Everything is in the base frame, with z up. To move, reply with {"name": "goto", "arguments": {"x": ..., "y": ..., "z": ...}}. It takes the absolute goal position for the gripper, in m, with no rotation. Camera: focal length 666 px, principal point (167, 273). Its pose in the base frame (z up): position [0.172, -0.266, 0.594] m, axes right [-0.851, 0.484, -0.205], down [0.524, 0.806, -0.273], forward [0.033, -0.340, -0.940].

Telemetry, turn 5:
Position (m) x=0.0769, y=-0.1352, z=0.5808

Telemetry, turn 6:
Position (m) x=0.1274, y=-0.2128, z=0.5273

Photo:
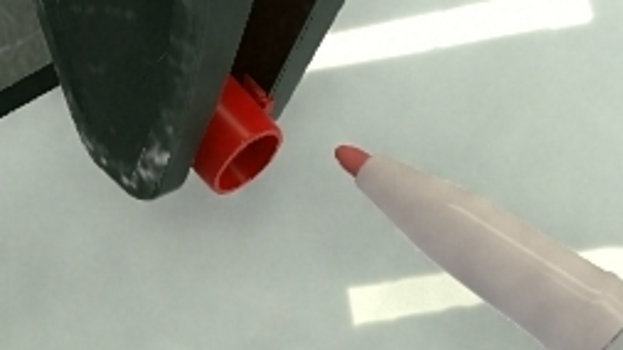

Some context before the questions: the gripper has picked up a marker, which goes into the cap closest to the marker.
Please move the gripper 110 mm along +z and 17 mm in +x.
{"name": "goto", "arguments": {"x": 0.1444, "y": -0.2128, "z": 0.6373}}

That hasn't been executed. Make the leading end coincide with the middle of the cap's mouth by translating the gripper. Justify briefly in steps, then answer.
Now at x=0.1274, y=-0.2128, z=0.5273
Move by x=0.0091, y=-0.0044, z=-0.0001
x: 0.1274 + 0.0091 = 0.1365
y: -0.2128 - 0.0044 = -0.2172
z: 0.5273 - 0.0001 = 0.5272
=> {"name": "goto", "arguments": {"x": 0.1365, "y": -0.2172, "z": 0.5272}}
